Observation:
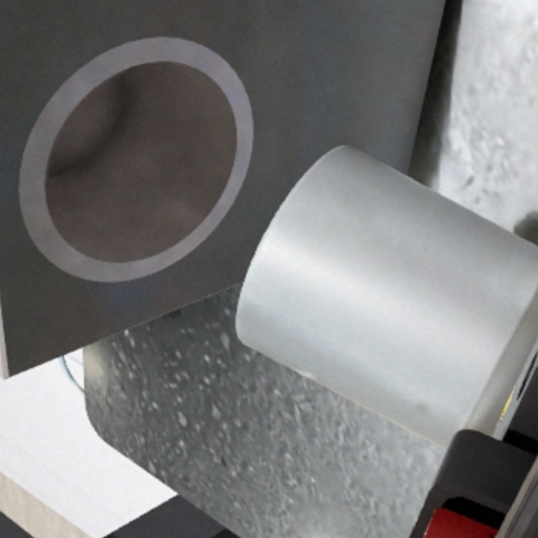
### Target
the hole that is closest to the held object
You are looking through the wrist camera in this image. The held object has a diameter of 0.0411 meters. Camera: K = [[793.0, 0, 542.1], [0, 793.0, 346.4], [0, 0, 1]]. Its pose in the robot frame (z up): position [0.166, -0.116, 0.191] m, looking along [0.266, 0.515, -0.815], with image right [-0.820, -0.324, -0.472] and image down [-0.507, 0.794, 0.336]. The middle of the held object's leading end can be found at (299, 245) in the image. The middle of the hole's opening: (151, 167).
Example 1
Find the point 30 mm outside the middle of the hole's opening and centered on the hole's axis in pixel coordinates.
(263, 240)
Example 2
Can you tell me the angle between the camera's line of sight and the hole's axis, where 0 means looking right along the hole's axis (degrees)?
46°
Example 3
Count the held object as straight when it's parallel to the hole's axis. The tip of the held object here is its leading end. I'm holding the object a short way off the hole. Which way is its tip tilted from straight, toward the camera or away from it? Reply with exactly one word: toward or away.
toward
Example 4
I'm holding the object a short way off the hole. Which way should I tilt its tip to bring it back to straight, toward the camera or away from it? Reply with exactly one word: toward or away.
away
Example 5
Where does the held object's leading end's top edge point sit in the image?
(353, 149)
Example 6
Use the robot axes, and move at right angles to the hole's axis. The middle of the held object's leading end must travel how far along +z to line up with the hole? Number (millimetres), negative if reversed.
3
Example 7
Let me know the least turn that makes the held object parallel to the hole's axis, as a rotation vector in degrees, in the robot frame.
[0, 17, 6]
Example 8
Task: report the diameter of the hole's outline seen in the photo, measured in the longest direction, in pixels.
219 px
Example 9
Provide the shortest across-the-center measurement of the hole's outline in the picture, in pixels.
171 px
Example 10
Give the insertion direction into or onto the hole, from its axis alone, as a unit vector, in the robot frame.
[1.00, 0.00, 0.00]
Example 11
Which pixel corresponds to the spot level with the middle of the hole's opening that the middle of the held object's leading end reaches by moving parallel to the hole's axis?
(165, 159)
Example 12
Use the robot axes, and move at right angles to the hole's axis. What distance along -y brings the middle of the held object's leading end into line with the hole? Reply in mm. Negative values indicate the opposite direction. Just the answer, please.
-1
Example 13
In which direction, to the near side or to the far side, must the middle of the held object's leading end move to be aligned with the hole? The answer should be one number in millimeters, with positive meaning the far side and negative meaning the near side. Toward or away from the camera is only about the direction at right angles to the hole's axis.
-2
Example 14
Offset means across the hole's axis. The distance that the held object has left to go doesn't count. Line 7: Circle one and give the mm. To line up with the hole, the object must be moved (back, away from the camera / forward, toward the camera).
Forward, toward the camera, 2 mm
